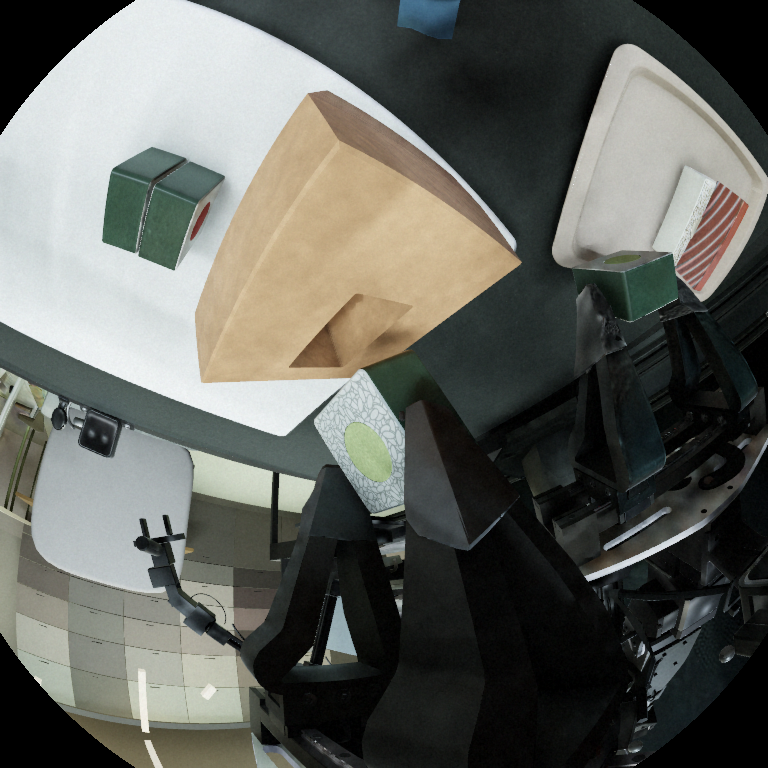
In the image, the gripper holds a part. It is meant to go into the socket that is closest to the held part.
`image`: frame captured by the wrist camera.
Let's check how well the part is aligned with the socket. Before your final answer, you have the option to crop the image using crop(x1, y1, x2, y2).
crop(230, 240, 500, 510)
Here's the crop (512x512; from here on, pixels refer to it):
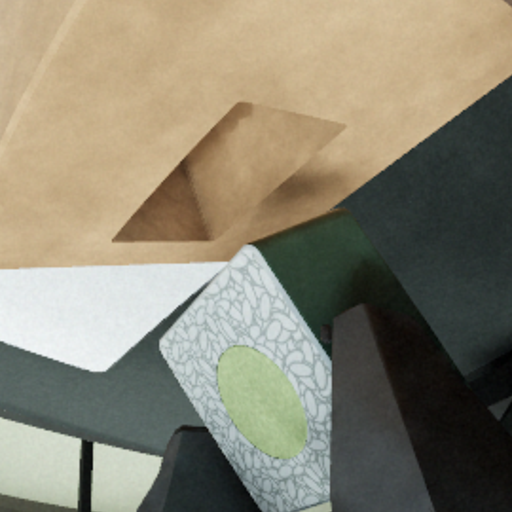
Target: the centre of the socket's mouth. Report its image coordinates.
x=223, y=185
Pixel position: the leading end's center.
x=242, y=277
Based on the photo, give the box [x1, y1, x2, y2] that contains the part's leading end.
[155, 200, 346, 343]
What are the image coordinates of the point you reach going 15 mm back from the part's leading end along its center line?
x=292, y=356
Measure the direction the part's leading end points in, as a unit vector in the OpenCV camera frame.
[-0.54, -0.83, 0.15]
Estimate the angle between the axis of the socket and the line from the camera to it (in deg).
63°
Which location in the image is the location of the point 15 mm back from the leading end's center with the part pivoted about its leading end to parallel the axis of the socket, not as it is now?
x=273, y=364
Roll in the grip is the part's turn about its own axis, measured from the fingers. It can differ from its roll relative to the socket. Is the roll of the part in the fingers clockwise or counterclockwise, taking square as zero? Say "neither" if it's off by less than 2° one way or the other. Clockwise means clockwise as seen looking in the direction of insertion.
counterclockwise
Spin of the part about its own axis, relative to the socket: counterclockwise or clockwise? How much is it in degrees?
counterclockwise, 9°
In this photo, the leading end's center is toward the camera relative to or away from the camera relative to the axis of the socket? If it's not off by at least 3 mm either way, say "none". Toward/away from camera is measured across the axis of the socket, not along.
none
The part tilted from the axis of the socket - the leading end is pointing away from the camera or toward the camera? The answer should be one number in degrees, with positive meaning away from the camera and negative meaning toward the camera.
-7
